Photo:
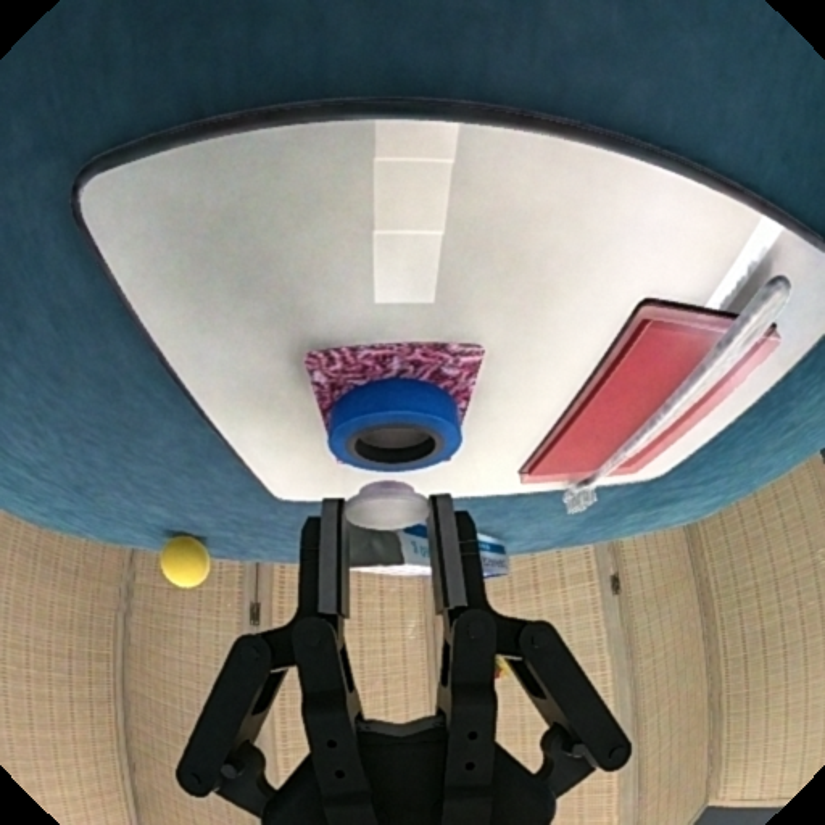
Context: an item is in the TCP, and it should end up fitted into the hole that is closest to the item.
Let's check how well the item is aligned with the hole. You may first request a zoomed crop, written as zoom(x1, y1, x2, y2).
zoom(290, 370, 490, 570)
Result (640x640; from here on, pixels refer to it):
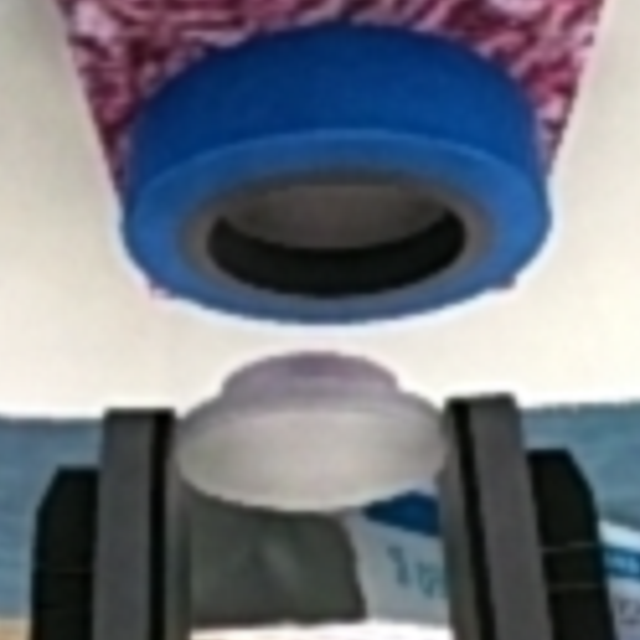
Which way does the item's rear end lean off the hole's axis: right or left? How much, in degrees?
Right, 1°
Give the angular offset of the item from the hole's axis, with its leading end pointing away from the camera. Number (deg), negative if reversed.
6
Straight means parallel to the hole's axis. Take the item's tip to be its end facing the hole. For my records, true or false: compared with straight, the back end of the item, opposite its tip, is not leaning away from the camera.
True
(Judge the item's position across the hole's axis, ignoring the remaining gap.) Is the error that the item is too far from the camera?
No
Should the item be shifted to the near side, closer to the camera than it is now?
No
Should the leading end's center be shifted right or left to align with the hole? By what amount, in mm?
Right, 4 mm
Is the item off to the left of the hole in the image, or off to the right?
It's off to the left.
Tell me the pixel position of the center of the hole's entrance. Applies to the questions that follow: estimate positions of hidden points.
[336, 246]
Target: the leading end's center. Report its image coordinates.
[309, 391]
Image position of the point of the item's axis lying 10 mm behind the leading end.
[313, 478]
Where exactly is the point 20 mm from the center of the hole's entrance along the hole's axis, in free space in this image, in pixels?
[342, 410]
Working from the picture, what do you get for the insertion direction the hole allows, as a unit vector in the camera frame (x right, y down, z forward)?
[-0.05, -0.86, 0.51]
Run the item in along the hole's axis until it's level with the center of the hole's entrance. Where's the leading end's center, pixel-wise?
[305, 235]
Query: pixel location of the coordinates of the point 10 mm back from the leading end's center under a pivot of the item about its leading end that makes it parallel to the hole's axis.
[312, 481]
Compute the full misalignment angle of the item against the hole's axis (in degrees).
6°
